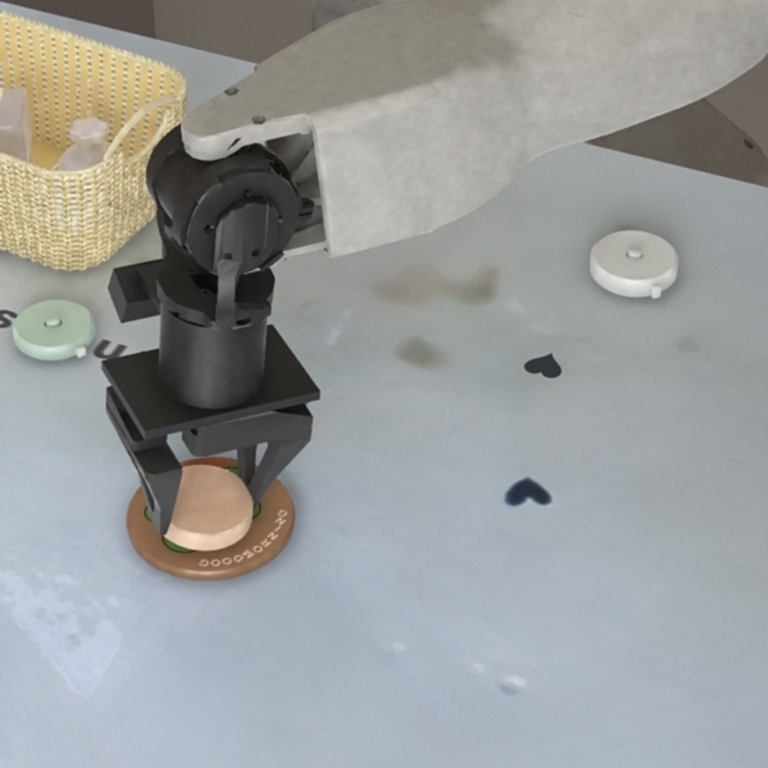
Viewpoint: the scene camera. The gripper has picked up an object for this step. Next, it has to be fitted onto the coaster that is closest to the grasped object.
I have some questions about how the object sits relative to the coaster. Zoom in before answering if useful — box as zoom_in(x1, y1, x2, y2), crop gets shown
zoom_in(90, 360, 470, 740)
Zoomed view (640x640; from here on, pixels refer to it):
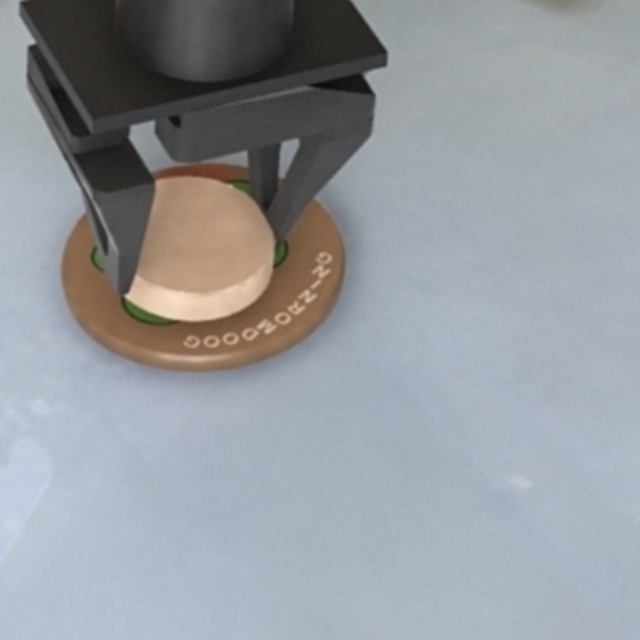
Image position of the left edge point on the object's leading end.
[104, 261]
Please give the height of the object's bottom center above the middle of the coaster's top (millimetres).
6 mm
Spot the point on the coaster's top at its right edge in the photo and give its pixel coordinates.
[345, 247]
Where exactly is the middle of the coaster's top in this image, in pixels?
[203, 256]
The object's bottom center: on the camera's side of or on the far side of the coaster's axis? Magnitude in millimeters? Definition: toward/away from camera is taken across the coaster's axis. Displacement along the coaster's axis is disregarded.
Camera's side, 9 mm
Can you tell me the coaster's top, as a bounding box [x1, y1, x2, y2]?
[63, 161, 344, 357]
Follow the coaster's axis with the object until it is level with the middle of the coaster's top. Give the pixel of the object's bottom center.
[189, 274]
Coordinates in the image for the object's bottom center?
[188, 262]
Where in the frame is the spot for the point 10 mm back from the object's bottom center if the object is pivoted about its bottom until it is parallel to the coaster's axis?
[187, 241]
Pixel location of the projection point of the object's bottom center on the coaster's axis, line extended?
[202, 244]
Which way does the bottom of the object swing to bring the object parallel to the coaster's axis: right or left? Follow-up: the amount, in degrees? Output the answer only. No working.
Right, 6°
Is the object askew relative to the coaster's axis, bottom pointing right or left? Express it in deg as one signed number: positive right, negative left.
-6
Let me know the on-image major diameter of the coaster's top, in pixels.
282 px
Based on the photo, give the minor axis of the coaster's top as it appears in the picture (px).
194 px
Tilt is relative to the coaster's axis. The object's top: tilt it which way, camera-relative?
Away from the camera.
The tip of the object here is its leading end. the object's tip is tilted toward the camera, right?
no
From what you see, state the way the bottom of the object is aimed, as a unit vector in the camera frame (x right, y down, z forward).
[-0.12, 0.73, 0.67]
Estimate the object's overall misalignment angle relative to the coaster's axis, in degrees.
7°
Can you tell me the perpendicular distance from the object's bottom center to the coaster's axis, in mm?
10 mm
